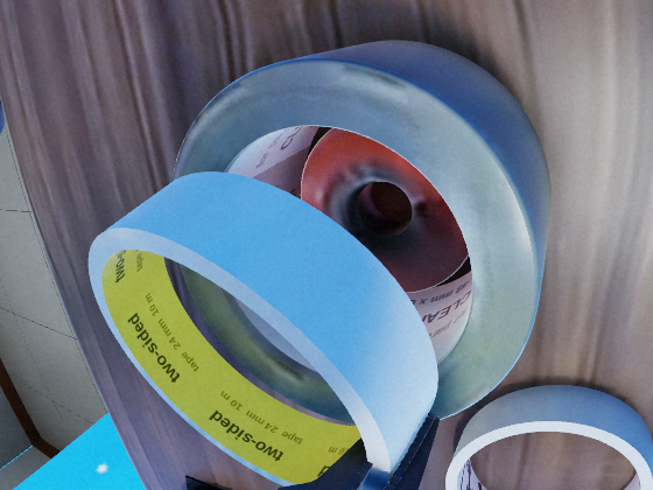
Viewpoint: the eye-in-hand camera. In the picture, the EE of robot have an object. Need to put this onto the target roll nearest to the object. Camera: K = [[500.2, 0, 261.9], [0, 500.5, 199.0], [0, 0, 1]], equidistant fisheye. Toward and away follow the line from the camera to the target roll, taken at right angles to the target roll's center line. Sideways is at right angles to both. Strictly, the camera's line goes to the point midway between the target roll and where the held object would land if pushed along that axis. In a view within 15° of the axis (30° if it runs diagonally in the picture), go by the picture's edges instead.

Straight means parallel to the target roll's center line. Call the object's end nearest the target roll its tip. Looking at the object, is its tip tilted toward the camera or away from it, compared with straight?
toward
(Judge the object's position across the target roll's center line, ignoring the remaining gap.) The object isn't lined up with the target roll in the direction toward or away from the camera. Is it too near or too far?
Too far
